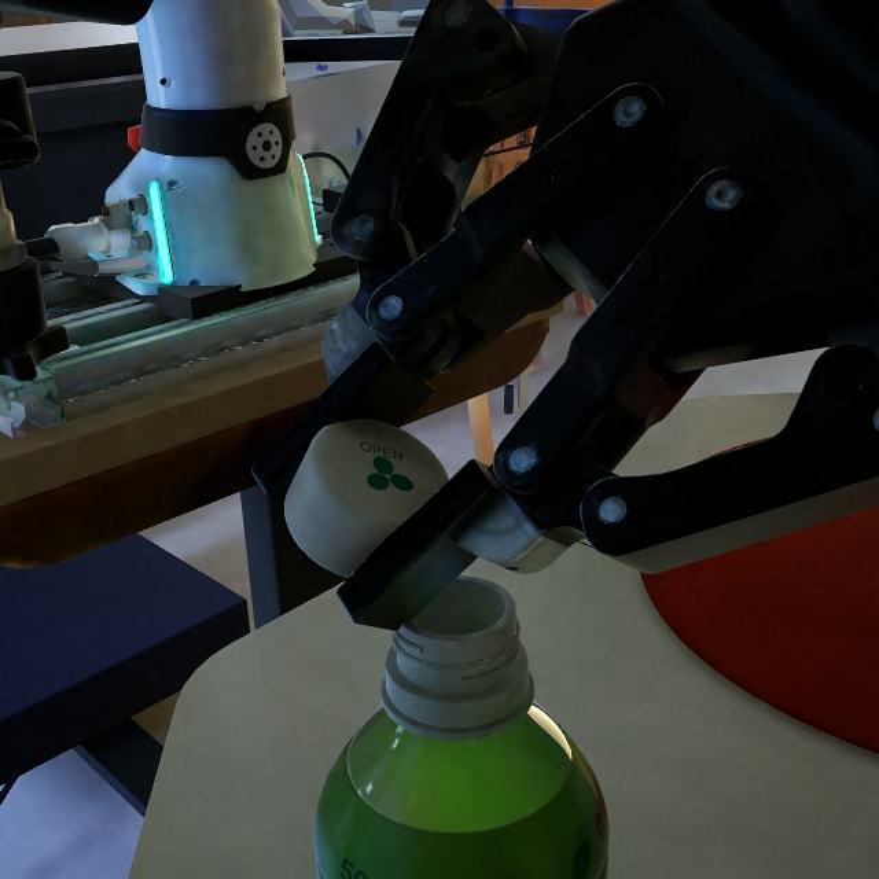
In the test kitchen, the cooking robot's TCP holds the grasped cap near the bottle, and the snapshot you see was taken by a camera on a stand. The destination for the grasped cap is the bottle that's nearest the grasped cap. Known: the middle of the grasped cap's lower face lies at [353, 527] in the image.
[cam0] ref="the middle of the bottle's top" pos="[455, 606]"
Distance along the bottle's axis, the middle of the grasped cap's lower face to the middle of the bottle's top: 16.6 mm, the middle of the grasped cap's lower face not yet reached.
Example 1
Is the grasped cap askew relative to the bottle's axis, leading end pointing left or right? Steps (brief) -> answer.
Leading end at [353, 527]
10 mm back along its center line: [370, 494]
If it were straight, that would be at [350, 483]
The difference has a component of 20.3 px right
At about 5.05 px/mm, that's 20.3 / 5.05 = 4.0 mm
Its top leans asin(4.0 / 10) = 24° that way, so its leading end points left
Answer: left

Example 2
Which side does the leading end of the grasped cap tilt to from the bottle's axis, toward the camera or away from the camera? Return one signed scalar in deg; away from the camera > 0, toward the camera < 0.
18

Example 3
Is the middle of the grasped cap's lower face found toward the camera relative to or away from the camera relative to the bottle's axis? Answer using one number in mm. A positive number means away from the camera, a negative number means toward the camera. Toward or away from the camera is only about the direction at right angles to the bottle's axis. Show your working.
Leading end at [353, 527], bottle at [455, 606]
Gap along the axis ≈ 16.6 mm
Pushed straight on, it lands at [357, 597]
Its miss has a component of 13.9 px away from the camera
Scale that way ≈ 2.59 px/mm
Offset = 13.9 / 2.59 = 5.4 mm
Answer: 5.4

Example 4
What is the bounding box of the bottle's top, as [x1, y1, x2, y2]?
[394, 574, 516, 640]

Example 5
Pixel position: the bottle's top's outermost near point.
[459, 640]

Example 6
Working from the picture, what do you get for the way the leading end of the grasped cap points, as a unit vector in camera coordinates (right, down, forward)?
[-0.39, 0.70, 0.60]
